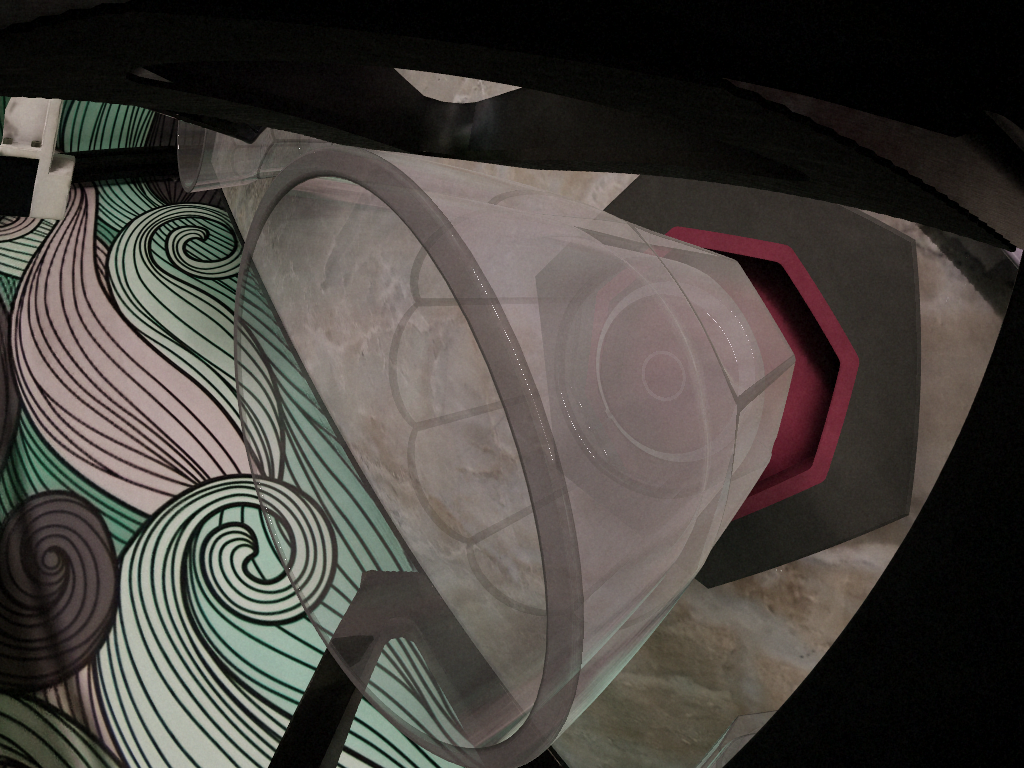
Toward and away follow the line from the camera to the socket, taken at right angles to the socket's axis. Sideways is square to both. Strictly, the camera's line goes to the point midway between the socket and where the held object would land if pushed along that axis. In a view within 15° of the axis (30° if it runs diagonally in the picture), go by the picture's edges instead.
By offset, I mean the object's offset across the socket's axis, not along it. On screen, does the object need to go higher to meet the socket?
No

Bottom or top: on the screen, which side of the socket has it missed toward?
top

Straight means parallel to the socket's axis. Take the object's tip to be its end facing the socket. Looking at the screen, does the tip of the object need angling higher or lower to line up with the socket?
Higher

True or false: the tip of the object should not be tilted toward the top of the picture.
False

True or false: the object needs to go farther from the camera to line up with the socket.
False
